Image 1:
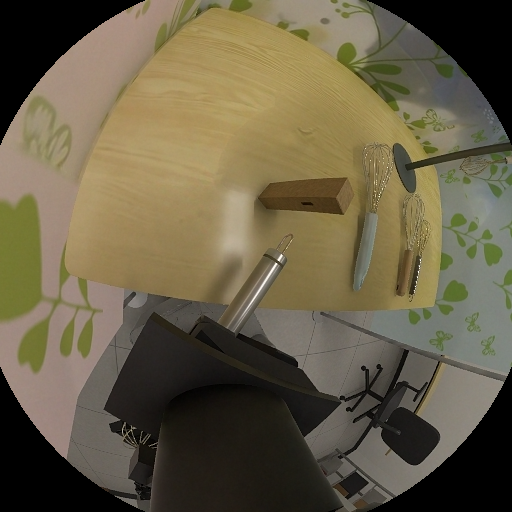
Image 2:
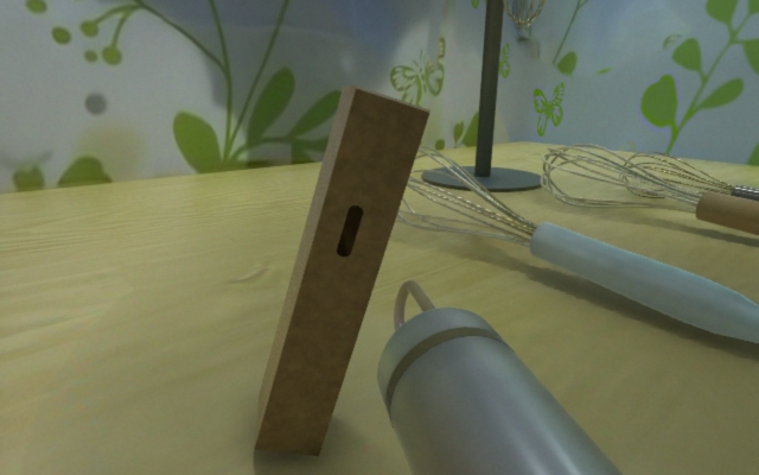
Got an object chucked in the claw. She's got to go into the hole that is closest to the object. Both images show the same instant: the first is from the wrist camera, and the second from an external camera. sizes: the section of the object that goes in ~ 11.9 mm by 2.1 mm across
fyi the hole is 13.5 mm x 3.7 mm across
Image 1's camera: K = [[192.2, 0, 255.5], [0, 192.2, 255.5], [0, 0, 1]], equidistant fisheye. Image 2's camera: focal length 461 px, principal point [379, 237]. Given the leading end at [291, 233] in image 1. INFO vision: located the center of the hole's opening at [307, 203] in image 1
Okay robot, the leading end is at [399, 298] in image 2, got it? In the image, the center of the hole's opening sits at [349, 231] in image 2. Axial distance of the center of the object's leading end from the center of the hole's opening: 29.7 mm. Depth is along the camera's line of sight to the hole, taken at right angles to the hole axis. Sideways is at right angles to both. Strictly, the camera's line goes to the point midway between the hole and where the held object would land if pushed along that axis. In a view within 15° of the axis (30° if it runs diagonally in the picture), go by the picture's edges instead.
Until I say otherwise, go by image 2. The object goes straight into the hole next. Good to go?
No. Tilt the object's tail end 2.6° to the near side, pivoting on its leading end. Twist it 5.9° clockwise, as seen from its tail end. Move the object 3 mm left and 7 mm to the near side. Then slide it straight in.
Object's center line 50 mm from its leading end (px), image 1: [258, 283]
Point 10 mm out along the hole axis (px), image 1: [301, 211]
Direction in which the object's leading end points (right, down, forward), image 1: [0.56, -0.81, 0.16]
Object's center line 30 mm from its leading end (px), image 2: [460, 400]
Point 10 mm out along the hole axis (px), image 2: [355, 244]
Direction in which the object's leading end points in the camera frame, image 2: [-0.23, -0.33, 0.92]
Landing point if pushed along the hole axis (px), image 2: [372, 248]
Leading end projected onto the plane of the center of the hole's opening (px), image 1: [308, 209]

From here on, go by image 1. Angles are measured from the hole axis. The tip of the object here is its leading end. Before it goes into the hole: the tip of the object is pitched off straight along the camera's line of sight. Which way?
Toward the lens

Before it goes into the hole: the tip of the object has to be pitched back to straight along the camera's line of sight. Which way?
Away from the lens

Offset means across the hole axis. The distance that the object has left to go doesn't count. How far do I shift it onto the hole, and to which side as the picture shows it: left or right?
3 mm to the left

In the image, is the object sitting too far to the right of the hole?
Yes
